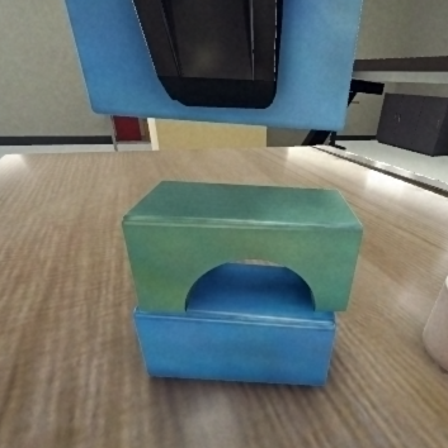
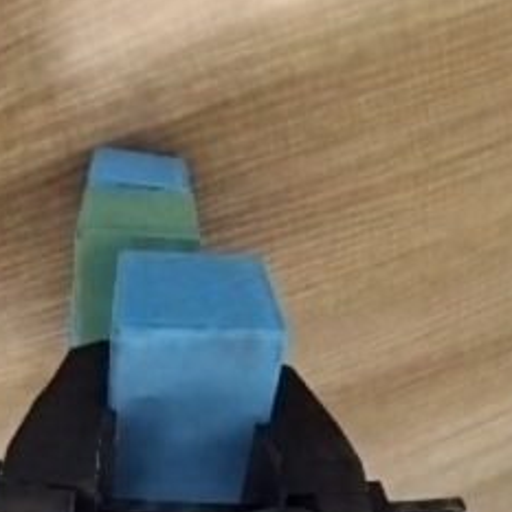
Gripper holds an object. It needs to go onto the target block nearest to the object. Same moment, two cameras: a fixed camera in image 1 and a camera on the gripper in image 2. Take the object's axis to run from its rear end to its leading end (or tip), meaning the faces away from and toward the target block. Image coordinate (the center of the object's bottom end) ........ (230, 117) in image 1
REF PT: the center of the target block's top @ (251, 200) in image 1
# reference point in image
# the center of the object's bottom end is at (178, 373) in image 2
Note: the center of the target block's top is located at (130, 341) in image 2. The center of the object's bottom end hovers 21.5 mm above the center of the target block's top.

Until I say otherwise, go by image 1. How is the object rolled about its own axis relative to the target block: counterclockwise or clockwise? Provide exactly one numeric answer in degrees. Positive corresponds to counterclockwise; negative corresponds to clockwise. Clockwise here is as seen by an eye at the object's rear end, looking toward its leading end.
0
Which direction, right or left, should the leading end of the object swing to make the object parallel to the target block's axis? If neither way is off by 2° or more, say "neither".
neither
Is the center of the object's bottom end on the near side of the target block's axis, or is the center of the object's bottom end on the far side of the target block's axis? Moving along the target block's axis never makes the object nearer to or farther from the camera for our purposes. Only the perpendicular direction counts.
Far side
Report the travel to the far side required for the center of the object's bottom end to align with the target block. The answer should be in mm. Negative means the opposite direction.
-12
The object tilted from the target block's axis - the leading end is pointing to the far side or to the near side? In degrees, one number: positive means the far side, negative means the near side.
0
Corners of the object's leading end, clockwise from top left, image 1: (88, 114), (141, 106), (323, 119), (343, 132)
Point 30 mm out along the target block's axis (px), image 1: (252, 87)
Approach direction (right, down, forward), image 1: [-0.08, 0.88, 0.46]
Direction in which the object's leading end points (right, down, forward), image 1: [-0.08, 0.88, 0.46]
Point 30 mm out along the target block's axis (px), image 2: (124, 417)
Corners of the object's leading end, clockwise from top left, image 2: (119, 245), (263, 255), (224, 471), (108, 464)
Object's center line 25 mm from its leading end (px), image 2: (179, 449)
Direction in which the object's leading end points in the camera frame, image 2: [0.03, -0.36, 0.93]
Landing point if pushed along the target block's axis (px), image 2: (176, 321)
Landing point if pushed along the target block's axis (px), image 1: (232, 186)
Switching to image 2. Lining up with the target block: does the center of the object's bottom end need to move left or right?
Left
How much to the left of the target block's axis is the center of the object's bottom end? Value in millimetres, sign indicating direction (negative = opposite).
-12
